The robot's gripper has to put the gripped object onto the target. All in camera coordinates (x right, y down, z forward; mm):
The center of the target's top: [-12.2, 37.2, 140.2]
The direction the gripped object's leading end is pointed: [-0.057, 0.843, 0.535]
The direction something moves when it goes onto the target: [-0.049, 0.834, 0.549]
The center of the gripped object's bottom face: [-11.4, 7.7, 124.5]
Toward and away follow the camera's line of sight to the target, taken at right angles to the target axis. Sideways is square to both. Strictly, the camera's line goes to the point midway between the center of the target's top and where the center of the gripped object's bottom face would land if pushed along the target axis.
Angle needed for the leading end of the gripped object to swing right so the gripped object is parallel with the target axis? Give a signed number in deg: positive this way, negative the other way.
1

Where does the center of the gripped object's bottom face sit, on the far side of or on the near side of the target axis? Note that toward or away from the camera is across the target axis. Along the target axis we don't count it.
far side

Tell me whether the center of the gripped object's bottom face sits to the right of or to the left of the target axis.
left

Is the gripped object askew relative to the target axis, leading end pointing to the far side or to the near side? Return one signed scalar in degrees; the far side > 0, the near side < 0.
-1
